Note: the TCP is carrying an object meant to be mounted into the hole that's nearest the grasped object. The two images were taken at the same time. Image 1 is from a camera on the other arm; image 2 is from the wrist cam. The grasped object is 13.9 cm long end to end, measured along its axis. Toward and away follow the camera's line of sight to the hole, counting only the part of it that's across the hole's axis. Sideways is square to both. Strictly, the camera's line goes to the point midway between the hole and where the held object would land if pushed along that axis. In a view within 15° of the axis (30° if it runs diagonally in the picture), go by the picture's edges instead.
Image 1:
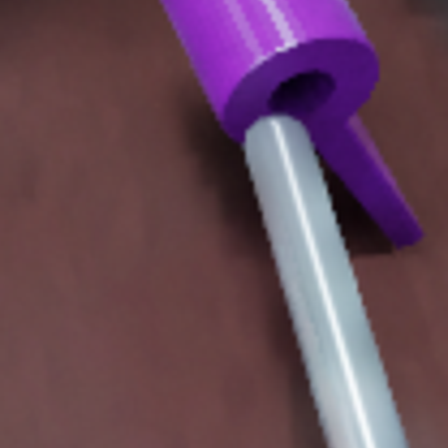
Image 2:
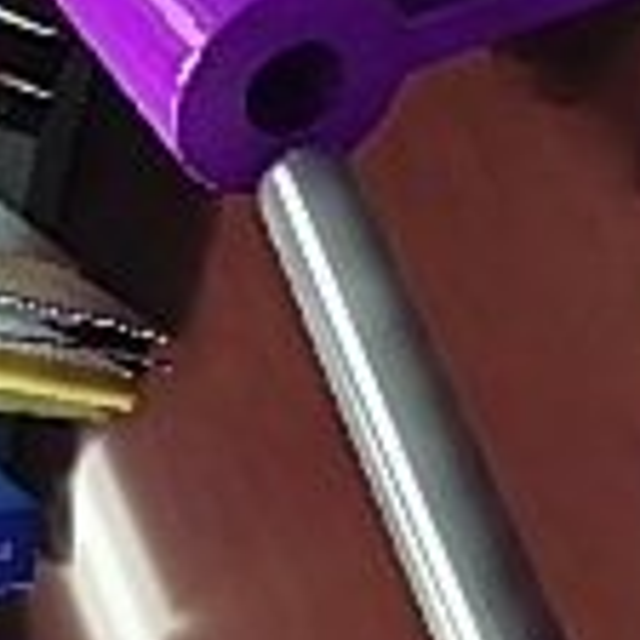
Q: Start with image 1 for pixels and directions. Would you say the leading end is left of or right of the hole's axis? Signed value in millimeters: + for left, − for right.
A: 6.4
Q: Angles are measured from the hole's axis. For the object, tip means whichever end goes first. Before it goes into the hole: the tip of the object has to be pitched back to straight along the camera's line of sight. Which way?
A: Toward the lens
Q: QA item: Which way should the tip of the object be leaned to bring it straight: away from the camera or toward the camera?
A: The tip should be leaned 11° toward the camera.
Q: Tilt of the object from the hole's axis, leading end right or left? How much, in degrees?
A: right, 8°
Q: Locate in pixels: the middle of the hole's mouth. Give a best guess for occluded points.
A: (301, 94)
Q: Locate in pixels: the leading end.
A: (272, 130)
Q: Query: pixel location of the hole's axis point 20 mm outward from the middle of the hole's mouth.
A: (354, 194)
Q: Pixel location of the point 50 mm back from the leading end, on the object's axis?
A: (349, 387)
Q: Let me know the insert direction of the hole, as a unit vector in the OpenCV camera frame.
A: [-0.25, -0.67, 0.70]
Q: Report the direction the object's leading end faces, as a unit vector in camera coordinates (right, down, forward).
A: [-0.05, -0.60, 0.80]
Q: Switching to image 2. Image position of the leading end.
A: (301, 167)
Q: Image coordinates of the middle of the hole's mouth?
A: (295, 89)
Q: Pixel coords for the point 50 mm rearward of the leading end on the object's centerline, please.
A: (486, 604)
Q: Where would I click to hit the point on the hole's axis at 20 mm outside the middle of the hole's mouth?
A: (401, 207)
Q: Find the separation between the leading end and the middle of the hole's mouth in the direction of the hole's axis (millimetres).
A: 4.4 mm
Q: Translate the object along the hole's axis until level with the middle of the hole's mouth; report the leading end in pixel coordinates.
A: (280, 143)
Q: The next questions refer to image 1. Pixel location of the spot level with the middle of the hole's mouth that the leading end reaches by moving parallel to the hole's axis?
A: (261, 108)
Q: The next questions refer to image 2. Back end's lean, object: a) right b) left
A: b
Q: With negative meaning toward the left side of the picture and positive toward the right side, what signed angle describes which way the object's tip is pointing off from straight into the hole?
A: +13°
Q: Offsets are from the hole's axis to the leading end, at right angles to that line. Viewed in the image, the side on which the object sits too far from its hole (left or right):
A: Left
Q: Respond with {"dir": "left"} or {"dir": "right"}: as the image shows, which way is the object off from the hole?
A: {"dir": "left"}
